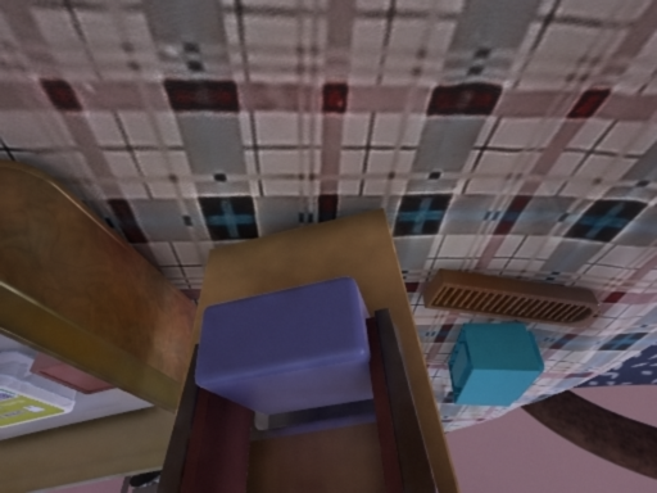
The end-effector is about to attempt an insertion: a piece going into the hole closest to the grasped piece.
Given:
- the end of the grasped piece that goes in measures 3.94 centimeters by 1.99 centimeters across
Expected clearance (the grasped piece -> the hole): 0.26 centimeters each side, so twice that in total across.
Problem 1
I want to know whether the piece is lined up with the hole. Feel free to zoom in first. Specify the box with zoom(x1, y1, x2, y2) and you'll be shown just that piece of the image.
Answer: zoom(170, 193, 470, 493)
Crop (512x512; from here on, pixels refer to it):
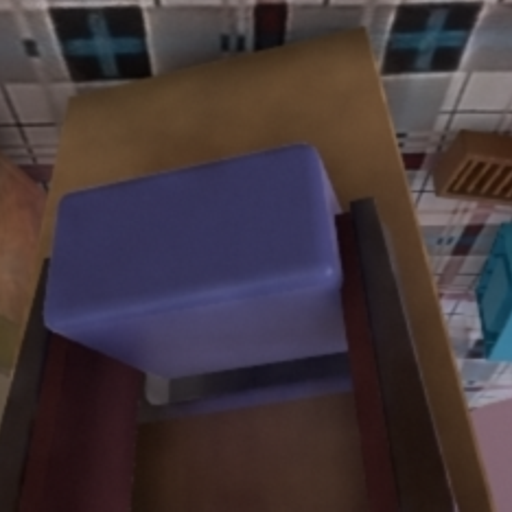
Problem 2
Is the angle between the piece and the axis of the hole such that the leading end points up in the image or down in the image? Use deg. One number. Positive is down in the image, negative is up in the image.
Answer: -6
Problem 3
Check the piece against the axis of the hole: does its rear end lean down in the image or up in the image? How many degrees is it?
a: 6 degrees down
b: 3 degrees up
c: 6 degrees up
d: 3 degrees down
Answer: a
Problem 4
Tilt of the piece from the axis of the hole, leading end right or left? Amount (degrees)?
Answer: 0 degrees
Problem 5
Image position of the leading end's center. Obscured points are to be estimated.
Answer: (259, 309)
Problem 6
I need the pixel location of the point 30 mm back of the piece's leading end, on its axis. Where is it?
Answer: (204, 254)
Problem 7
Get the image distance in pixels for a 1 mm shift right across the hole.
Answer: 5.2
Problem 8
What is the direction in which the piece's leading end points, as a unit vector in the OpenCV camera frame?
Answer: [0.25, 0.55, 0.80]
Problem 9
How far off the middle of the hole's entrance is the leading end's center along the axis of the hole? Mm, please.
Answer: 2.3 mm
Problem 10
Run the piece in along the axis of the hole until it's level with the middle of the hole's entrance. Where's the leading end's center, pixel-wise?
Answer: (263, 313)
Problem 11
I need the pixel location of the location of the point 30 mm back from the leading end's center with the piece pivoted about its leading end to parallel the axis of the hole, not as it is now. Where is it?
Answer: (205, 233)
